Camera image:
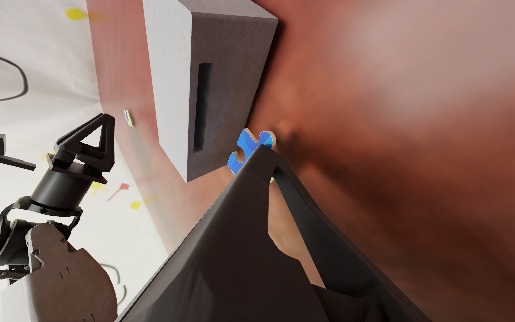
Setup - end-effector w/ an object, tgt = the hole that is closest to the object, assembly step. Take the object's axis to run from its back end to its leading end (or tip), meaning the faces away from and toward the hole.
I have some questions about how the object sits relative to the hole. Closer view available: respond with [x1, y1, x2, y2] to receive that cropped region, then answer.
[110, 30, 310, 230]
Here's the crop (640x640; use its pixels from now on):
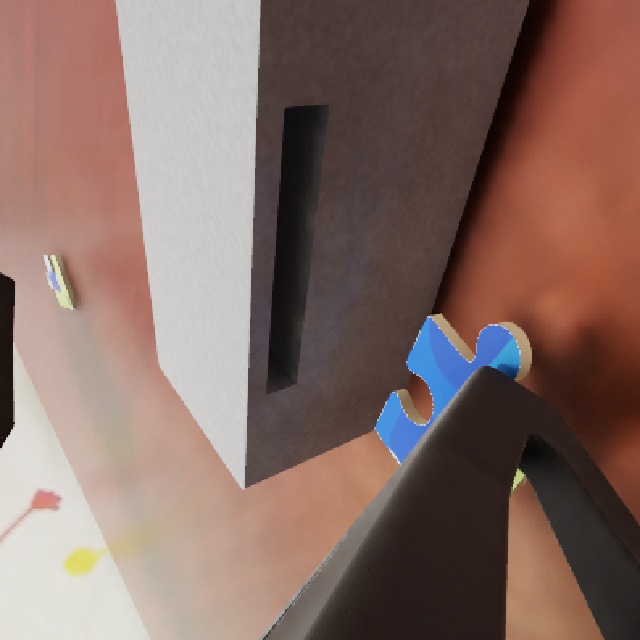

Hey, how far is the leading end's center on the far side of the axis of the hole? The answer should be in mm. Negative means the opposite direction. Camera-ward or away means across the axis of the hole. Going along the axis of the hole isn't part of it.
21.1

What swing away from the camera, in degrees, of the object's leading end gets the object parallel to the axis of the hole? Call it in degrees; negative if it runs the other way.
0.2

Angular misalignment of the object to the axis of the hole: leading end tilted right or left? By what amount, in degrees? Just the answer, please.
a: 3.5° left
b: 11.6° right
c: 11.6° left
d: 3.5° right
d

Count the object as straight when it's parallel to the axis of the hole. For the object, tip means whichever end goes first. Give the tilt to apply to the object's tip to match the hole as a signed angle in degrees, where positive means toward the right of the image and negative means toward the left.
-3.5°

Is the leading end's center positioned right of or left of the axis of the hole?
Right

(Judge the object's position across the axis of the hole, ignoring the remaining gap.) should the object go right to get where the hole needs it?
no

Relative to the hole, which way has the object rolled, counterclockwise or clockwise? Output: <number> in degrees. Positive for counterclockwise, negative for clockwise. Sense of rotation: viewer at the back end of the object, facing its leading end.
-7.4

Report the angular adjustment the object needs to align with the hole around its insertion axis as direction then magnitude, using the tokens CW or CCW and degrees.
CCW 7.4

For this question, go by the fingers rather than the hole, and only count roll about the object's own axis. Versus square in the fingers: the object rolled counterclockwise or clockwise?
Counterclockwise

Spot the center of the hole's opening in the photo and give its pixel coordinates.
[291, 276]

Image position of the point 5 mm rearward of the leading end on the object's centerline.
[419, 395]

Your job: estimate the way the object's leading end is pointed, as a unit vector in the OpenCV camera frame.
[-0.58, -0.74, 0.35]

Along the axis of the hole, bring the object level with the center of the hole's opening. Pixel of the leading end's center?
[358, 322]

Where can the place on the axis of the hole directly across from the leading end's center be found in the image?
[343, 337]
